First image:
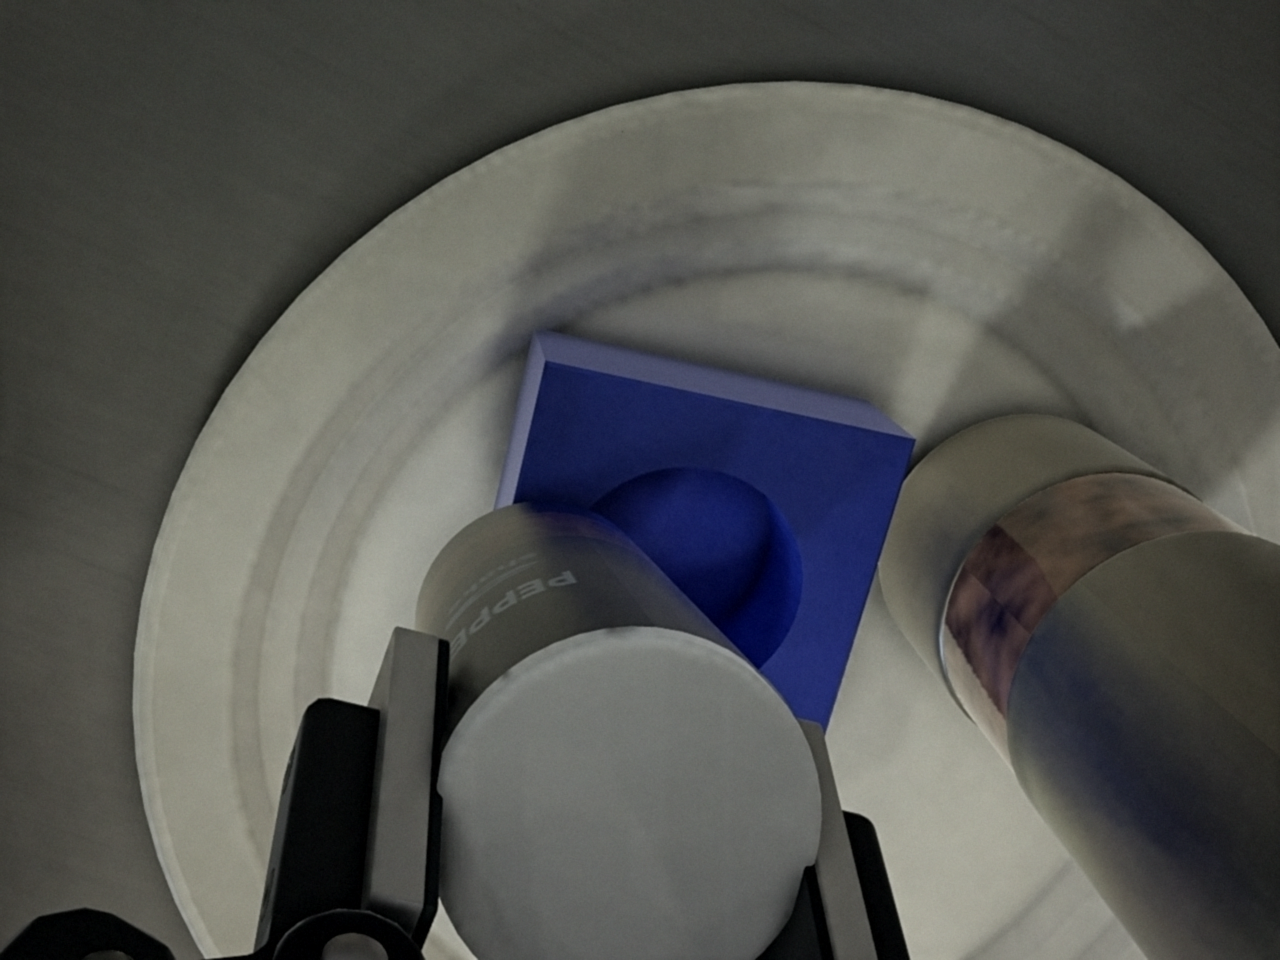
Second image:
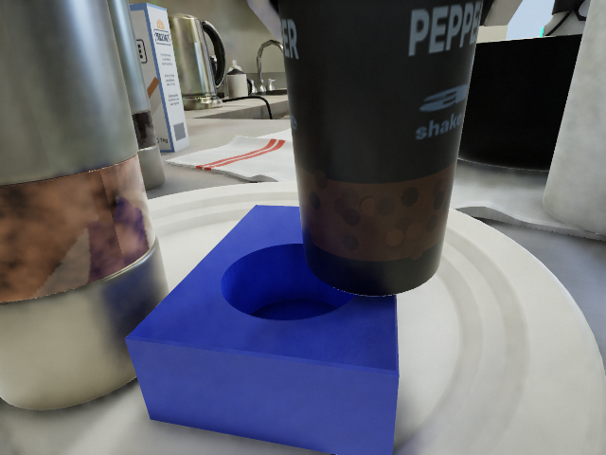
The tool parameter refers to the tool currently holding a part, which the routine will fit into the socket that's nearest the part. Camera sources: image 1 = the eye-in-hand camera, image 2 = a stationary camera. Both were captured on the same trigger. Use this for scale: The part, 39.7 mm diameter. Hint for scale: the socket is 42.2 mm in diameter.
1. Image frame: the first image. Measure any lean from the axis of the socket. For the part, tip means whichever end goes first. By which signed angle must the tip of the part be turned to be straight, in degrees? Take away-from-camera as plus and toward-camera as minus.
-8°
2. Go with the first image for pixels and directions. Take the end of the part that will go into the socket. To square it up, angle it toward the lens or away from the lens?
Toward the lens
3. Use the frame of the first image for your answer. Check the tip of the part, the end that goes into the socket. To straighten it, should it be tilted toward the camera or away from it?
Toward the camera
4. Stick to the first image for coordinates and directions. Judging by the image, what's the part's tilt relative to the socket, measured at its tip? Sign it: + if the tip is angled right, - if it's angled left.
-5°
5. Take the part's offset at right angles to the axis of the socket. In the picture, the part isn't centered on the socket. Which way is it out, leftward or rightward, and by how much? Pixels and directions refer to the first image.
Leftward, 24 mm
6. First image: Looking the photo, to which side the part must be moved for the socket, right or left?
Right
